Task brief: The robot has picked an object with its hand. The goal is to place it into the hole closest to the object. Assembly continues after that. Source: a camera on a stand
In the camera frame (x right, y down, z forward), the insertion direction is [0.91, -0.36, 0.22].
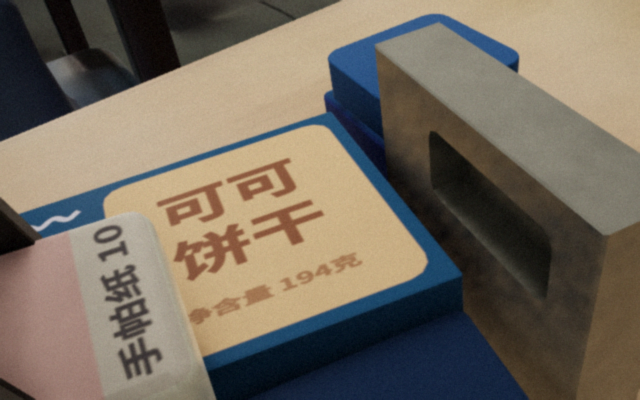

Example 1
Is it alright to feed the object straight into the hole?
Not yet. Turn the object 7° counterclockwise, as seen from its tail end. Shift the object 7 mm down in the image and 7 mm away from the camera. Then slide it straight in.
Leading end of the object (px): (182, 306)
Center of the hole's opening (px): (482, 210)
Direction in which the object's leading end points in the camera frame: [0.91, -0.35, 0.21]
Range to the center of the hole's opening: 17.7 cm
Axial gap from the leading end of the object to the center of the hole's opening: 81 mm
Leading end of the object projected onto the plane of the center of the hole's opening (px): (483, 182)
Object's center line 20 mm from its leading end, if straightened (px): (97, 342)
